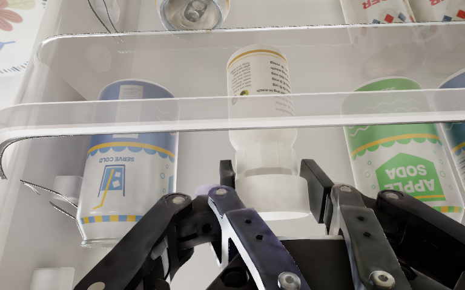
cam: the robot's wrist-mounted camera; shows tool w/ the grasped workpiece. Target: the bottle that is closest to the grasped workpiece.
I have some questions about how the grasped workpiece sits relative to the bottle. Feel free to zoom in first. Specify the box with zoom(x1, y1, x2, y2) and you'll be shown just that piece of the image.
zoom(220, 120, 340, 240)
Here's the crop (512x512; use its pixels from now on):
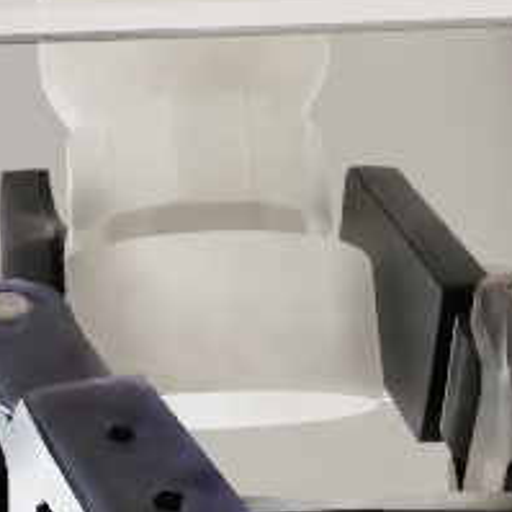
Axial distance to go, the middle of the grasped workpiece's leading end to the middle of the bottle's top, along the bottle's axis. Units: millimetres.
7.0 mm
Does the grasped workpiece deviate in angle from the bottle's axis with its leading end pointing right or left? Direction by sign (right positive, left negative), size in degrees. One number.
1
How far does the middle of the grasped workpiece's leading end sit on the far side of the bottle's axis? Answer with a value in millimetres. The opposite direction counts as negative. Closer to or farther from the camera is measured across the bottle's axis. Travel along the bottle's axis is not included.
-9.3
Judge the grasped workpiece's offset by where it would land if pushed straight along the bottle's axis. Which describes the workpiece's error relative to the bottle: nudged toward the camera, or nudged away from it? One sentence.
It's nudged toward the camera.
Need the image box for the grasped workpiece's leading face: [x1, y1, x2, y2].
[41, 229, 370, 304]
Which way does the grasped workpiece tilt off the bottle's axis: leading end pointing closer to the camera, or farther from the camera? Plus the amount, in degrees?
closer, 2°
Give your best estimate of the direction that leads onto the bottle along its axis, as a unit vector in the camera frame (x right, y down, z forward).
[-0.03, -0.92, 0.39]
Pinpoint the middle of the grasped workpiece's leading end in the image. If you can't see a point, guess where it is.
(203, 272)
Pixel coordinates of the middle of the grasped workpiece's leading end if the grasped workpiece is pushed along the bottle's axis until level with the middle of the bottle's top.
(199, 222)
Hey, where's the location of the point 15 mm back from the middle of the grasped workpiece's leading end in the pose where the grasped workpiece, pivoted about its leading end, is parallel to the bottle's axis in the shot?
(212, 384)
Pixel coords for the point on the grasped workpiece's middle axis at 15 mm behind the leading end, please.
(211, 384)
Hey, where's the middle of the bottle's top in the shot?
(198, 241)
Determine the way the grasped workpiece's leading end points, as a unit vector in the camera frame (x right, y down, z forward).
[-0.02, -0.93, 0.36]
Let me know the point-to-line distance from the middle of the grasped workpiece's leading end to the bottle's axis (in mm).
9.3 mm
